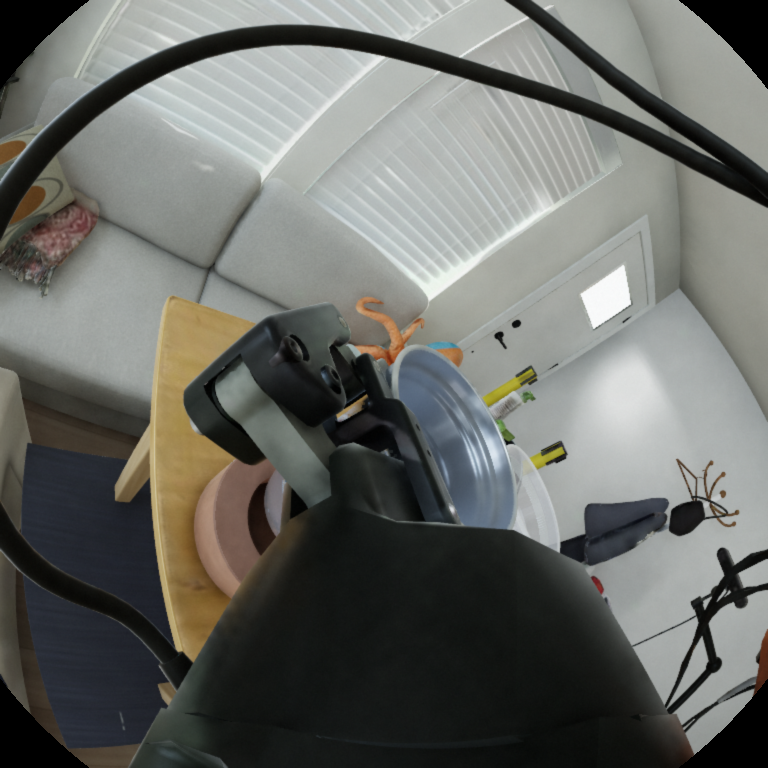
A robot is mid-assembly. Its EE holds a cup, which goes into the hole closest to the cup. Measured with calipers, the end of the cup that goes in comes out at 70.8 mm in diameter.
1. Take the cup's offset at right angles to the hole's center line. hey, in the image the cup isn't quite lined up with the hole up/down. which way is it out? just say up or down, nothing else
up
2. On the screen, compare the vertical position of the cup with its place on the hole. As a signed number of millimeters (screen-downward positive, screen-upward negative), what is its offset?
-7 mm
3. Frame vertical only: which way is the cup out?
Toward the top
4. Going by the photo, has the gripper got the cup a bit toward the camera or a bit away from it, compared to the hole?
A bit away from the camera, 9 mm.
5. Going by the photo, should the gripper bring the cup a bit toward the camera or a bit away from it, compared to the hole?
A bit toward the camera, 9 mm.
